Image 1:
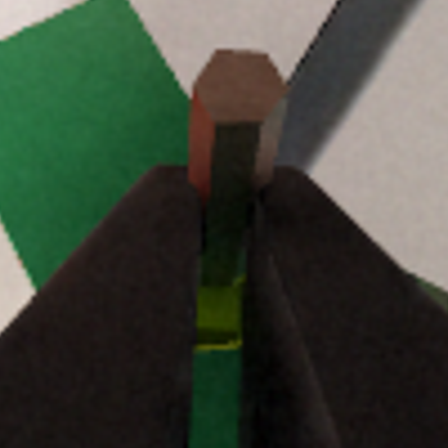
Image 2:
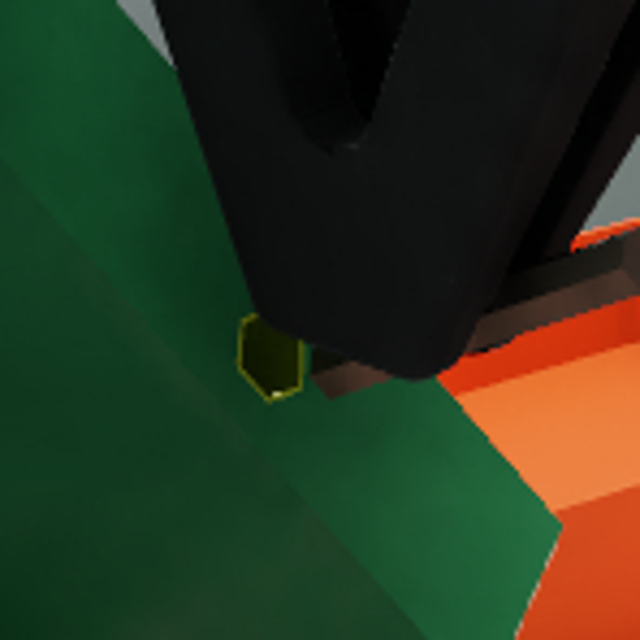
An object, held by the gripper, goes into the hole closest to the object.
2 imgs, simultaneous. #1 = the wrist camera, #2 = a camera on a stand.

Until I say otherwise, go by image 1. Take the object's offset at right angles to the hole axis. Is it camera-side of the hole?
No.
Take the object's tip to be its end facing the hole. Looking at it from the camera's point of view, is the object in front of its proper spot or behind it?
behind
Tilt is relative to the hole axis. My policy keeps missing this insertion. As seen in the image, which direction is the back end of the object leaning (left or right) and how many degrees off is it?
Right, 2 degrees
